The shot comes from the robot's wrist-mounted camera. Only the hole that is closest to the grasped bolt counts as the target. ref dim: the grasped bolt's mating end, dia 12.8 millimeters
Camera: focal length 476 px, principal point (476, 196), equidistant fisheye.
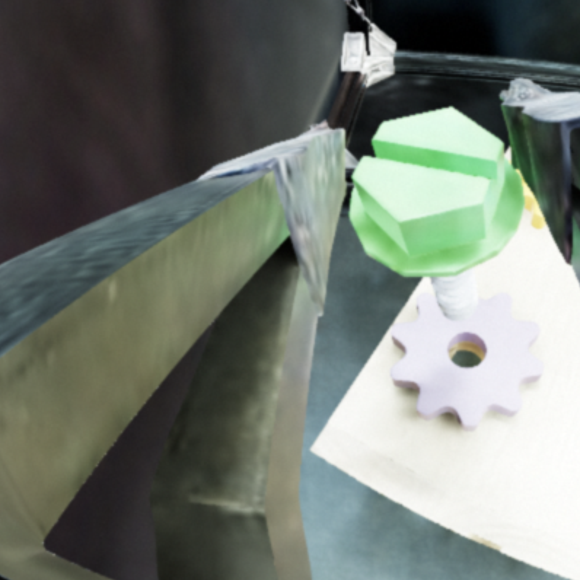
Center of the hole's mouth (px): (467, 349)
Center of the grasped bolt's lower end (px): (458, 303)
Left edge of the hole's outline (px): (447, 347)
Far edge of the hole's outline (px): (468, 332)
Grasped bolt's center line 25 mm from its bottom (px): (448, 259)
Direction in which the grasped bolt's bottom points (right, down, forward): [0.06, 0.60, 0.80]
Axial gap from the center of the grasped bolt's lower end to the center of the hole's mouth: 35 mm
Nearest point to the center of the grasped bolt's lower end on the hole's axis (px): (473, 303)
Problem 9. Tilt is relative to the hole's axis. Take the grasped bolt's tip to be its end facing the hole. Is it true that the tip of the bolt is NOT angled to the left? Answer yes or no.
yes
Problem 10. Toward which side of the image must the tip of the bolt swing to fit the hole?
Left
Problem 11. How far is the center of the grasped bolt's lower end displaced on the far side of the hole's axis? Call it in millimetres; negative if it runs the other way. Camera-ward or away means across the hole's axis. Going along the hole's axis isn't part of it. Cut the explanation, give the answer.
-1
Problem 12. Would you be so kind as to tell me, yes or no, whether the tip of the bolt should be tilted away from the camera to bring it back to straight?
No
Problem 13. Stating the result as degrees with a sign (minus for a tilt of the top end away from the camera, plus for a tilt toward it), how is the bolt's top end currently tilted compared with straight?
+4°
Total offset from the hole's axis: 4 mm
